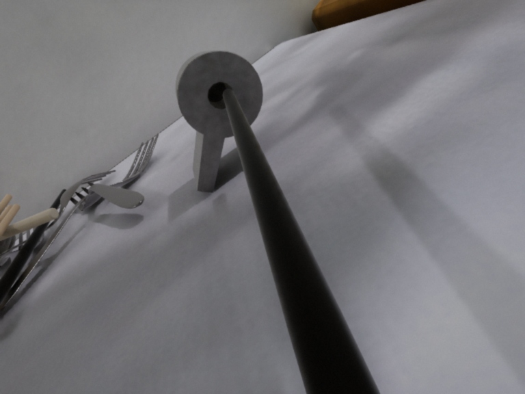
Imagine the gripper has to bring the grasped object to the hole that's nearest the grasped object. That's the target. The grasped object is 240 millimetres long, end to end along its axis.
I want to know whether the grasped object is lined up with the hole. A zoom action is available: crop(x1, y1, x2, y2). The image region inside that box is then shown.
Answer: crop(180, 40, 280, 140)
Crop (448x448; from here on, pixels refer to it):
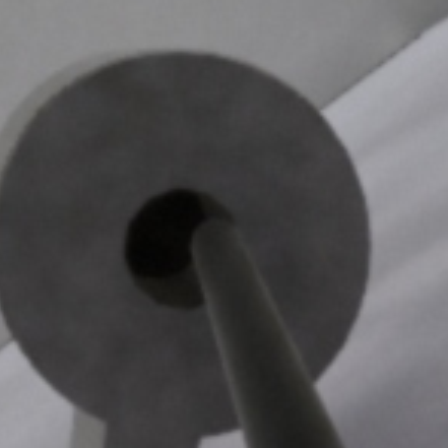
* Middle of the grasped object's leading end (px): (215, 242)
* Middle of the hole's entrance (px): (183, 249)
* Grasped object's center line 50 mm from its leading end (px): (274, 397)
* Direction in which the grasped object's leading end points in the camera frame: [-0.14, -0.40, 0.90]
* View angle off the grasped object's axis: 12°

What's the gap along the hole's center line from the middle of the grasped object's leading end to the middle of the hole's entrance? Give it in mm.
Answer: Unclear when looking along the axis: probably 6 to 27 mm. A side view would settle it.
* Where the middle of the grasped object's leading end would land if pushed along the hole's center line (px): (202, 233)
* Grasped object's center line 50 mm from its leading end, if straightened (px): (309, 308)

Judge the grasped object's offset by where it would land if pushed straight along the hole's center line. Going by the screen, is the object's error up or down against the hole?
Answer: The error is up on the screen.

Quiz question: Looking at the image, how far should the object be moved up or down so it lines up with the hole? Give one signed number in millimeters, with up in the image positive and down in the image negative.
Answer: -1.4 mm

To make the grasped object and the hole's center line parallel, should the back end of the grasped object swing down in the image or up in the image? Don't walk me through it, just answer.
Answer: Up

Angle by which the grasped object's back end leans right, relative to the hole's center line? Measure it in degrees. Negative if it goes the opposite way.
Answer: -3

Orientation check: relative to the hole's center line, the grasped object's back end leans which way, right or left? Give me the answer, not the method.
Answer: Left
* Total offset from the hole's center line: 2.3 mm
